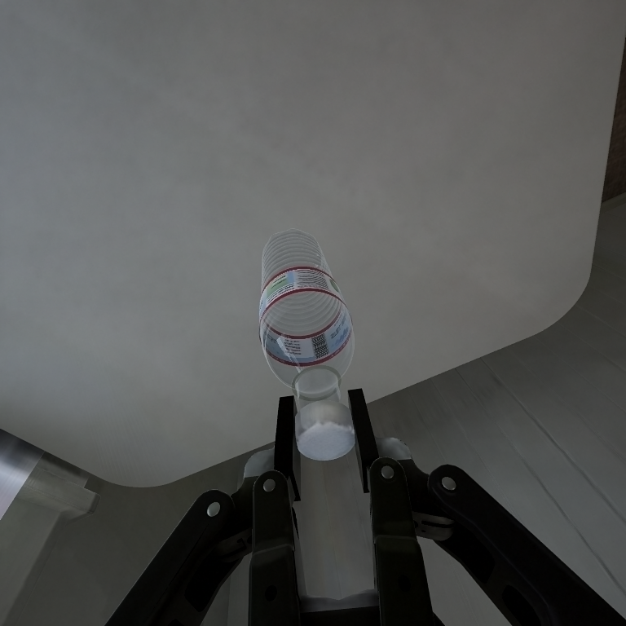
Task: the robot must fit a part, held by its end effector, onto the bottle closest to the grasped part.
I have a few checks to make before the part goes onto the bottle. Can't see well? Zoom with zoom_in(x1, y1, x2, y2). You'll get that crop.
zoom_in(250, 340, 370, 460)
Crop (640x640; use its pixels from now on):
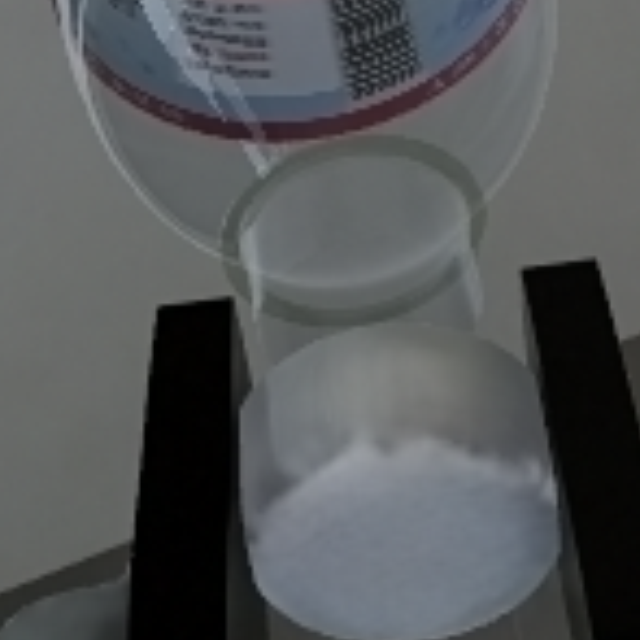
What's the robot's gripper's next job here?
Swing the part's rear end 4° right and 5° away from the camera, pivoting on its leading end. Shift the part 2 mm away from the camera. Then guide it straight on.
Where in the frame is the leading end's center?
(392, 434)
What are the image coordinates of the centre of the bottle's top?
(370, 316)
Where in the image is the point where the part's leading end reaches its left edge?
(235, 457)
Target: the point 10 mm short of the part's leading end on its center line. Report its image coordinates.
(403, 532)
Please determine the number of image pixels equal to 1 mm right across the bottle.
10.3
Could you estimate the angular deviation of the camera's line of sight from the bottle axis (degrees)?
51°
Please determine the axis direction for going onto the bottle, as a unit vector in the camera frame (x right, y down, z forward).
[-0.14, -0.55, 0.82]
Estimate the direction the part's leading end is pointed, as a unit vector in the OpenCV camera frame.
[-0.05, -0.49, 0.87]
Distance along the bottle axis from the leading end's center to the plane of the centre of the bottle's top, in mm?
15 mm
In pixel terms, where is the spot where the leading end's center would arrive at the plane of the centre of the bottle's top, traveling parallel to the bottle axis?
(367, 302)
